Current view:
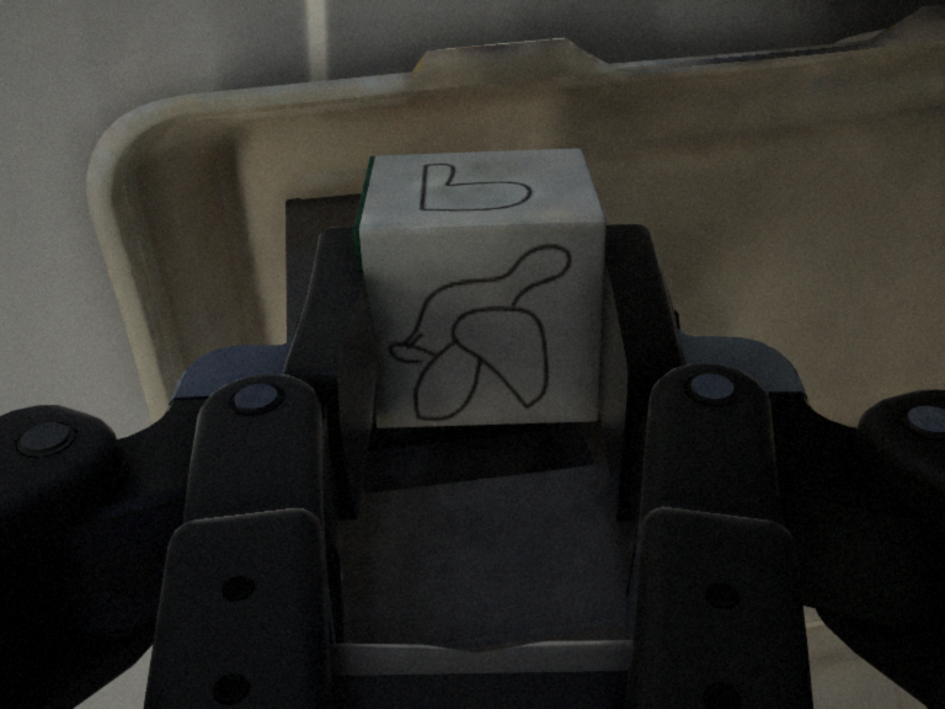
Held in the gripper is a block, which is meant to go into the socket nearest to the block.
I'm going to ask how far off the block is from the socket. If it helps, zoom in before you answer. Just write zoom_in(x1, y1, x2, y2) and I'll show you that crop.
zoom_in(210, 110, 730, 630)
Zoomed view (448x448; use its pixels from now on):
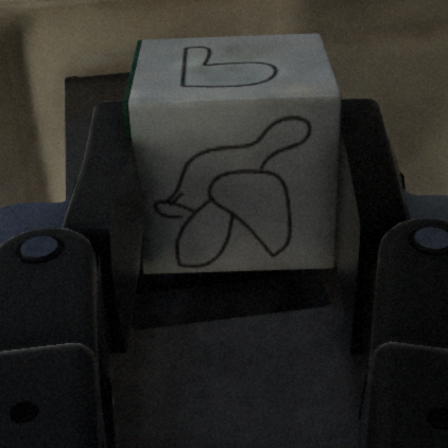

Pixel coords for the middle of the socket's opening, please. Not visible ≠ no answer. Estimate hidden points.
(218, 261)

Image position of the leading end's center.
(235, 227)

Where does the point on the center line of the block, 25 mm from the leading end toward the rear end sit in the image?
(229, 91)

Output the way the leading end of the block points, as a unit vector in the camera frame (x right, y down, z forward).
[0.04, 0.87, 0.49]

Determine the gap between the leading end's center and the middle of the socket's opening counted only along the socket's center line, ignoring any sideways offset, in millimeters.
6 mm

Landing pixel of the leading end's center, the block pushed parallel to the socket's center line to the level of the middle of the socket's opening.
(235, 255)

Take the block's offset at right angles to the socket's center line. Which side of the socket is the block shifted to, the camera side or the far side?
The far side, 2 mm.

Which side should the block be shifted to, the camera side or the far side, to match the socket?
The camera side, 2 mm.

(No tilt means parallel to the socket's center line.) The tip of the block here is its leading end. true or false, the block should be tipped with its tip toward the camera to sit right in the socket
false

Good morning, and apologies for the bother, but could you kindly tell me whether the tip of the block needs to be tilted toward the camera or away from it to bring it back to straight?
Away

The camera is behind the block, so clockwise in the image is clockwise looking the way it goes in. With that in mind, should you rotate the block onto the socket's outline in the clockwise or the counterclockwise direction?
Rotate it in the counterclockwise direction.

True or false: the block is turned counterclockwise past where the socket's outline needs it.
False

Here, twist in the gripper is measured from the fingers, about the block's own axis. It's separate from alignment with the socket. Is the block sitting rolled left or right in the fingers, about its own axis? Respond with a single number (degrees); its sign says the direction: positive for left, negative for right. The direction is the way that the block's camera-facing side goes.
-1
